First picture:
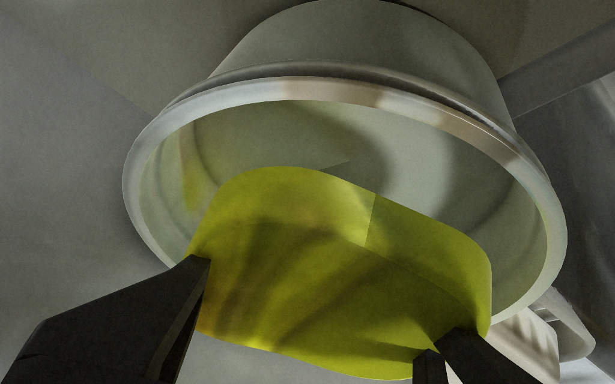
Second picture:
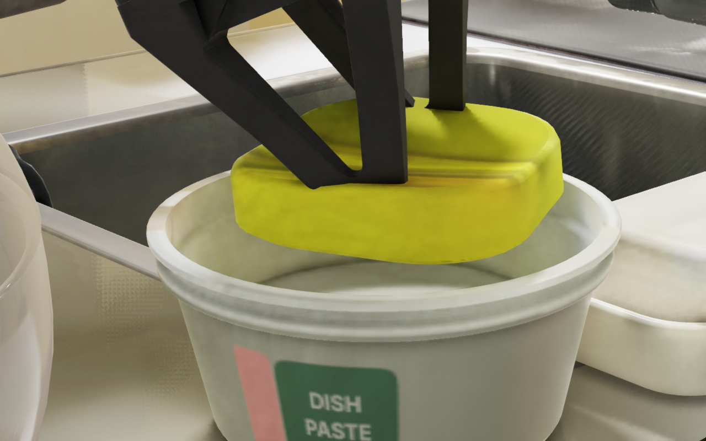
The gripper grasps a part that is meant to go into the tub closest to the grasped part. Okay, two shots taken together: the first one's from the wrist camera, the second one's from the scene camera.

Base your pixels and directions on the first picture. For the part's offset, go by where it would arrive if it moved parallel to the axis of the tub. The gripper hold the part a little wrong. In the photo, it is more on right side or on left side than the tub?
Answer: Left side

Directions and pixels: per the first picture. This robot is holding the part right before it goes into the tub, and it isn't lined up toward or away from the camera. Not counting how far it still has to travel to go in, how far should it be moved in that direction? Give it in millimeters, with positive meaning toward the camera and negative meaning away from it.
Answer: +6.1 mm

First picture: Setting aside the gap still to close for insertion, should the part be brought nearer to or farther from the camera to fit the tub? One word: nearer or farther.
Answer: nearer
